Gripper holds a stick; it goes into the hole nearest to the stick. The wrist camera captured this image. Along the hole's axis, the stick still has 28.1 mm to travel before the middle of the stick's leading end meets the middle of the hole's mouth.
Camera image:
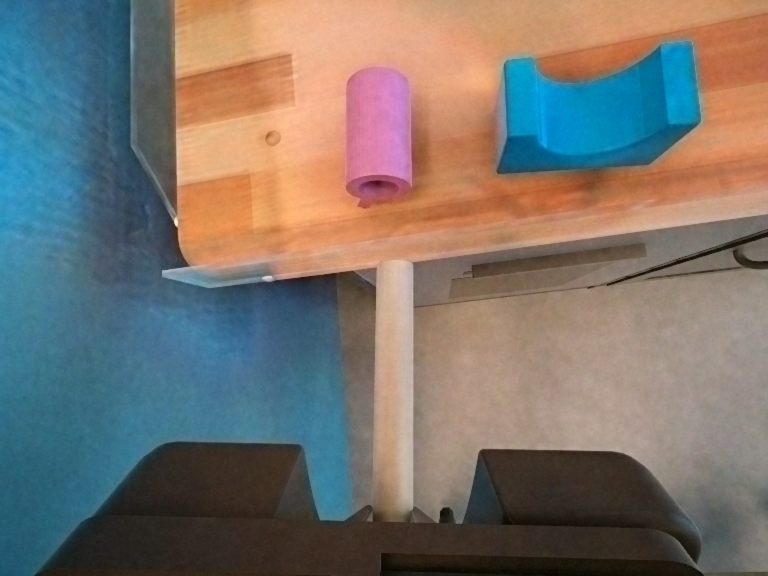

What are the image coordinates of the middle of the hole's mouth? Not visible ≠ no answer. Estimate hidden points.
(378, 188)
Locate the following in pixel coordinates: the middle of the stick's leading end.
(395, 263)
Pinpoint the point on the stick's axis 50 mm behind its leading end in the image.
(393, 389)
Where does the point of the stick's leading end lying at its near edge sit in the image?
(395, 259)
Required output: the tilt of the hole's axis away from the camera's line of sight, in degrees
68°
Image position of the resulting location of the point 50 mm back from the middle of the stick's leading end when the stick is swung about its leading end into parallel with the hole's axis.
(396, 388)
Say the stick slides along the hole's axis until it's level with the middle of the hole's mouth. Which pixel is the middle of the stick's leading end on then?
(394, 198)
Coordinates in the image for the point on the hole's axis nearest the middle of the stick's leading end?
(378, 258)
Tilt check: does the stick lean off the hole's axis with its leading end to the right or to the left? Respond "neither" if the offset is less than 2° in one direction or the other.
neither
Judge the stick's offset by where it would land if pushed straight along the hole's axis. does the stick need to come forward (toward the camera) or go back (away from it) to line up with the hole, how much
forward, 10 mm
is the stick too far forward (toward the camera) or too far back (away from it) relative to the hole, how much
too far back, 10 mm
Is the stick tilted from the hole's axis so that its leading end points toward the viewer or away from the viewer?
Away
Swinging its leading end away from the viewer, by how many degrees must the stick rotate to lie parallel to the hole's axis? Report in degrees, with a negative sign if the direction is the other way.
-3
